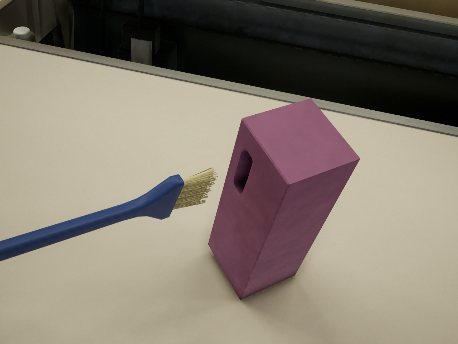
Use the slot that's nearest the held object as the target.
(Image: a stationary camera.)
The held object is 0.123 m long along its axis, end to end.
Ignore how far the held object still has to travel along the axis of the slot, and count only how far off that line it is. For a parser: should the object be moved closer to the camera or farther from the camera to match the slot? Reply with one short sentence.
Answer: It should be moved closer to the camera.

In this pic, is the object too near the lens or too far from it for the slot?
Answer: Too far

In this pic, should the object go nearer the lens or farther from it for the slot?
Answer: Nearer

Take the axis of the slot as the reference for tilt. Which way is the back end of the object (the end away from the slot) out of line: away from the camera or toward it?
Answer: Toward it

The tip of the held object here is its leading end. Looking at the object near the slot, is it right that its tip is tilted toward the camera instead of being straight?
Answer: No

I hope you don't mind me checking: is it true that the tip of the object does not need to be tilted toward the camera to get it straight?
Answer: No
